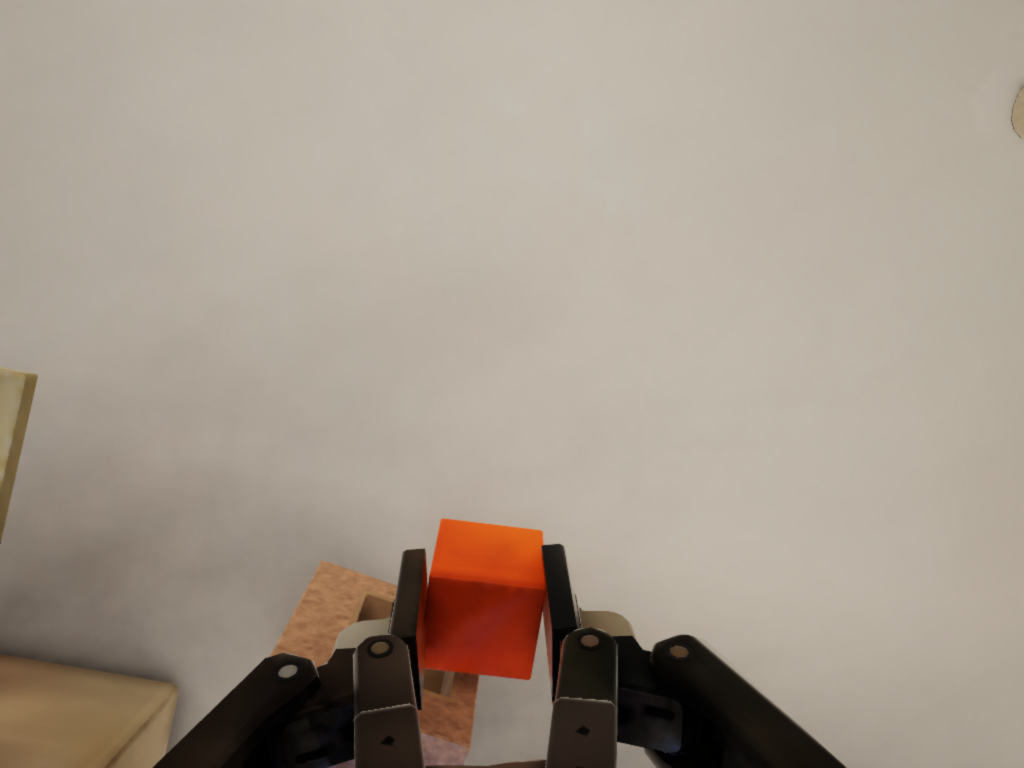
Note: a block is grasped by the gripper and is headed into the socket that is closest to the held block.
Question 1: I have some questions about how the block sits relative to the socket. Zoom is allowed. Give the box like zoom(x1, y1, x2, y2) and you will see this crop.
zoom(270, 358, 680, 768)
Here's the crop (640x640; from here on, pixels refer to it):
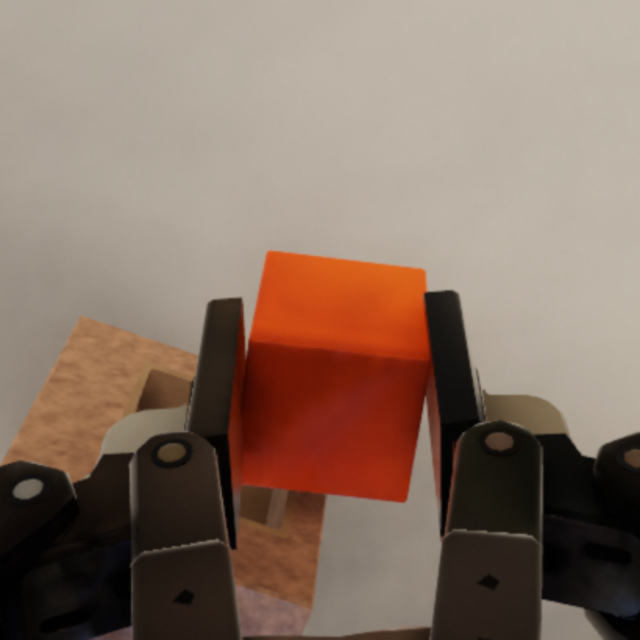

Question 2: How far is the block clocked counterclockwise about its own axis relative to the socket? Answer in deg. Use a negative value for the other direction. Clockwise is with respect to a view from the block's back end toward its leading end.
2

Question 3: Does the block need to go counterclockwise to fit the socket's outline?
No

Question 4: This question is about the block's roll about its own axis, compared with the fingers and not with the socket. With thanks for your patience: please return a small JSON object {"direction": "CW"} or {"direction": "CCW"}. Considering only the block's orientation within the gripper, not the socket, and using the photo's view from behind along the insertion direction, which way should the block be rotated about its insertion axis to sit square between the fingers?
{"direction": "CCW"}

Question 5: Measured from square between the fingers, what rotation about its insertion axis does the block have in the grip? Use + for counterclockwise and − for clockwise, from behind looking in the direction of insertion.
-3°

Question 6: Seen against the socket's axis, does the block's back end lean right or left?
left

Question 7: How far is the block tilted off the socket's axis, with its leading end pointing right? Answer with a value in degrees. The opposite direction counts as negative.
12

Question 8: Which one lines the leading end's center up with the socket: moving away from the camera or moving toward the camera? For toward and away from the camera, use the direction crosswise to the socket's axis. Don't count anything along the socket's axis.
away

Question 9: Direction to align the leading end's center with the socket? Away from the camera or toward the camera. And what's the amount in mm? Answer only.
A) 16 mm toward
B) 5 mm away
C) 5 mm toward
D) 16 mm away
B

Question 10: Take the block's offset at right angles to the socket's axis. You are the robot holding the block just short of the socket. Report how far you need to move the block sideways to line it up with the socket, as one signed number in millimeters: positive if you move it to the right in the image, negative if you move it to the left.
-19 mm

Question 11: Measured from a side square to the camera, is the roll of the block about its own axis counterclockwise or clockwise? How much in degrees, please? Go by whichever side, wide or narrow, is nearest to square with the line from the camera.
counterclockwise, 2°
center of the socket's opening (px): (212, 444)
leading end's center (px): (323, 439)
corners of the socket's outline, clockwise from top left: (151, 367), (301, 418), (281, 530), (108, 473)
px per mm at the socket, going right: 5.3
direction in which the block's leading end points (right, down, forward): [-0.13, 0.94, 0.32]
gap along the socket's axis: 14 mm
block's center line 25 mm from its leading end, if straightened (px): (371, 327)
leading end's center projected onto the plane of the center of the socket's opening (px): (298, 499)
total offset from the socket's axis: 20 mm
